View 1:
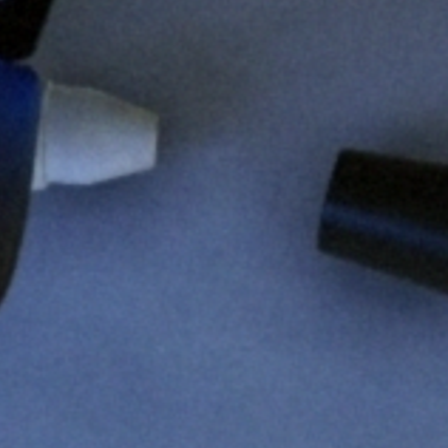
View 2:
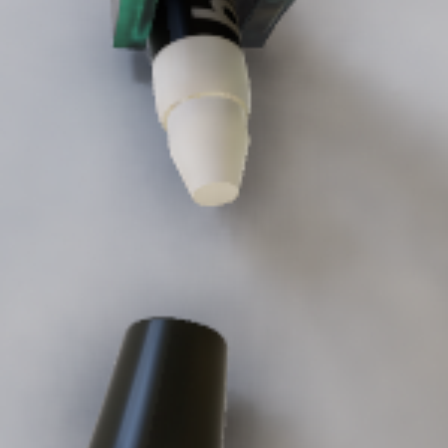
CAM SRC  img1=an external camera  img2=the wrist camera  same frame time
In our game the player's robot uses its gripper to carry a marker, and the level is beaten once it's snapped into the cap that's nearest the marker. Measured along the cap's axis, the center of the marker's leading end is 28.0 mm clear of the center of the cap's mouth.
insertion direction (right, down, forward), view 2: [-0.23, 0.76, -0.61]
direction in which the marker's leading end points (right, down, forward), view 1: [1.00, 0.06, 0.04]
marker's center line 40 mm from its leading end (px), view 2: (192, 22)
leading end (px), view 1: (155, 140)
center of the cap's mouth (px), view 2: (176, 340)
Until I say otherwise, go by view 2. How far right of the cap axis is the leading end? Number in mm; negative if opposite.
2.7
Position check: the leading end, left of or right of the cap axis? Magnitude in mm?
right, 2.7 mm
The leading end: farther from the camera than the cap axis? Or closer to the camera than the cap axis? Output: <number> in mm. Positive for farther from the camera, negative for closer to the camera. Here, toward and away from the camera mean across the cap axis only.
-0.3
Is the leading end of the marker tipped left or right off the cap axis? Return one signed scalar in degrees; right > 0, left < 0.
13
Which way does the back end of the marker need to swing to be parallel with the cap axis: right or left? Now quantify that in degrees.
right, 13 degrees
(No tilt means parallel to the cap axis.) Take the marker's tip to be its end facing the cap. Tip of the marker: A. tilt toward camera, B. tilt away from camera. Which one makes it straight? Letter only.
A
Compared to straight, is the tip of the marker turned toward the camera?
No
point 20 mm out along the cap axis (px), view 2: (194, 232)
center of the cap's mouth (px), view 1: (329, 200)
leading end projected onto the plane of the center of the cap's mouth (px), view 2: (193, 342)
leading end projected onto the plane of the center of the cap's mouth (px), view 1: (334, 183)
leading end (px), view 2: (215, 194)
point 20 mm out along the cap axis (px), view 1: (201, 169)
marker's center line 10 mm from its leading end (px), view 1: (89, 136)
